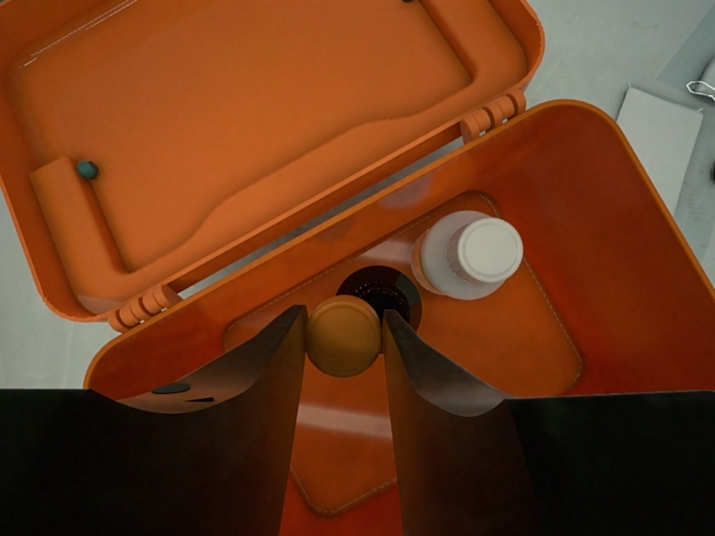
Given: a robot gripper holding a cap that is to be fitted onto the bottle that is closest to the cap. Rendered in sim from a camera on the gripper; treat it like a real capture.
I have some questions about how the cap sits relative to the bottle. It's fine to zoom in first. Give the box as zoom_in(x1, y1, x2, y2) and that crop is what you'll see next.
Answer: zoom_in(260, 210, 470, 420)
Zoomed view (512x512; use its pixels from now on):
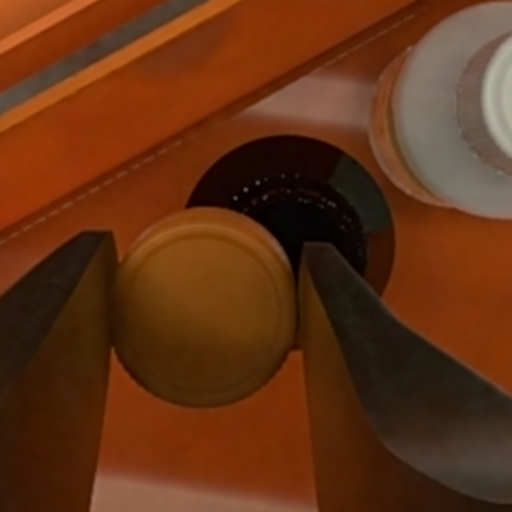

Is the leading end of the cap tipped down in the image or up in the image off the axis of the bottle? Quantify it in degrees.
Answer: 0.6° up

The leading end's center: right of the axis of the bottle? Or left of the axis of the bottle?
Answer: Left

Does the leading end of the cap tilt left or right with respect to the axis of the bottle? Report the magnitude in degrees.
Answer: 1.1° left

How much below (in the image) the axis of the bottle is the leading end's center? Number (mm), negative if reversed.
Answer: +5.1

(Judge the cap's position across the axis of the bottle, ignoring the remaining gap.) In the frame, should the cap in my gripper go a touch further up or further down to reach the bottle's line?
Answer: up
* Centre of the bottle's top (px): (292, 259)
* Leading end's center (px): (206, 297)
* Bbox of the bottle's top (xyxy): [222, 189, 361, 328]
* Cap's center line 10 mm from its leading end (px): (203, 307)
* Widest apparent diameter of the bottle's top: 139 px
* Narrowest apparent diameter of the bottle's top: 136 px
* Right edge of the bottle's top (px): (362, 259)
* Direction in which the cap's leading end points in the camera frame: [0.01, 0.01, 1.00]
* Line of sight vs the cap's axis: 8.6°

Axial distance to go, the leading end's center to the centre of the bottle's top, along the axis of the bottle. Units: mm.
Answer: Unclear when looking along the axis: about 8 to 26 mm. A side view would settle it.
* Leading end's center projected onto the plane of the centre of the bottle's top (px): (210, 288)
